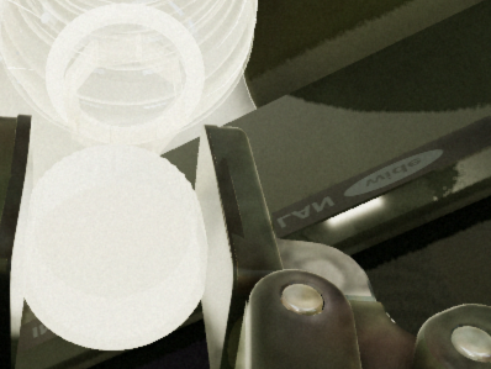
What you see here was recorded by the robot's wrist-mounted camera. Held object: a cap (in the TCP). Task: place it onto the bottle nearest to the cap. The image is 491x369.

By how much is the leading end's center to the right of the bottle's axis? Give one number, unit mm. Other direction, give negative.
-2
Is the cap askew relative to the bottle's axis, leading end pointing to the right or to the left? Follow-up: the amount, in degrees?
left, 1 deg
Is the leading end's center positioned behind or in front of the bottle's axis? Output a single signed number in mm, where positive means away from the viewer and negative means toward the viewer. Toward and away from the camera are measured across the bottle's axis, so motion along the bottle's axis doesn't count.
+5
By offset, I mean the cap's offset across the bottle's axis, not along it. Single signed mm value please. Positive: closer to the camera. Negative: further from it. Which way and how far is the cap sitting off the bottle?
-5
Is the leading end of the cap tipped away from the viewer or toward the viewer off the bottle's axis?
away
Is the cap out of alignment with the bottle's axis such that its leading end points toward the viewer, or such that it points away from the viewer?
away
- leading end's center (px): (113, 227)
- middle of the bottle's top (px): (125, 110)
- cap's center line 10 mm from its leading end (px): (113, 257)
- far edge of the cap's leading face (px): (112, 307)
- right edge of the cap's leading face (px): (202, 227)
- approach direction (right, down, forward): [-0.02, -0.46, 0.89]
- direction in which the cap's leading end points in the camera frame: [-0.05, -0.27, 0.96]
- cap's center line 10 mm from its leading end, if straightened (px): (112, 268)
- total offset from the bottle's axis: 5 mm
